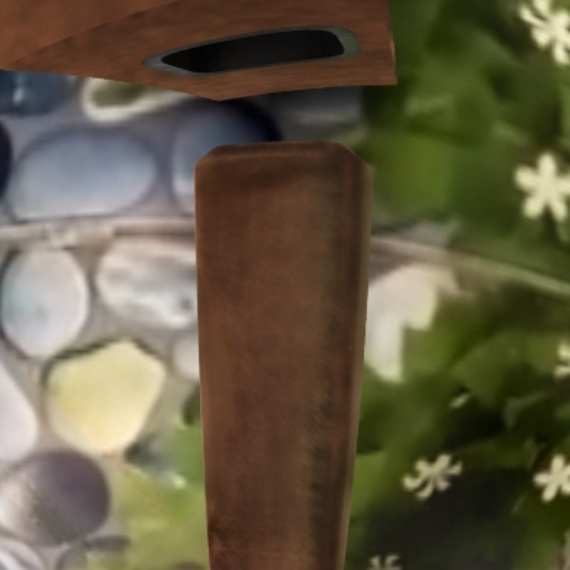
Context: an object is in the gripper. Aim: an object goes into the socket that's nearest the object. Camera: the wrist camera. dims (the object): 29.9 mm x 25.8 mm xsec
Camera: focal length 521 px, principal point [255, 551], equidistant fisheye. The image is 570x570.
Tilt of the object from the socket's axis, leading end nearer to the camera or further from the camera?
Further

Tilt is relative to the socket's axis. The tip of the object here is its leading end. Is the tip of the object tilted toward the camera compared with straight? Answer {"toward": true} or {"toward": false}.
{"toward": false}

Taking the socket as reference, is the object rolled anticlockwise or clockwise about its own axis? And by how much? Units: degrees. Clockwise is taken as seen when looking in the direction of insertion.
2.8 degrees anticlockwise

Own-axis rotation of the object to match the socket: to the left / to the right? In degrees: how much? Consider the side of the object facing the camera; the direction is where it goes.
2.8 degrees right

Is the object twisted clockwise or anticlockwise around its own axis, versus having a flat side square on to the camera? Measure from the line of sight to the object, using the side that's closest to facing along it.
Anticlockwise

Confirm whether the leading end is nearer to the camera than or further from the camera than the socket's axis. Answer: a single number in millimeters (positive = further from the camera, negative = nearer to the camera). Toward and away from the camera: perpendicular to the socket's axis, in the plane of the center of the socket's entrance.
-2

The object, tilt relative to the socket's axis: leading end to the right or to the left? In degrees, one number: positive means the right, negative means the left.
6.7

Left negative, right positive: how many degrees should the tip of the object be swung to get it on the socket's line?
-6.7°
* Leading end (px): [287, 152]
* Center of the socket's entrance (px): [256, 52]
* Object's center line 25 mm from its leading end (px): [285, 277]
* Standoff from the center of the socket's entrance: 21 mm
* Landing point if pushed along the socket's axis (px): [274, 48]
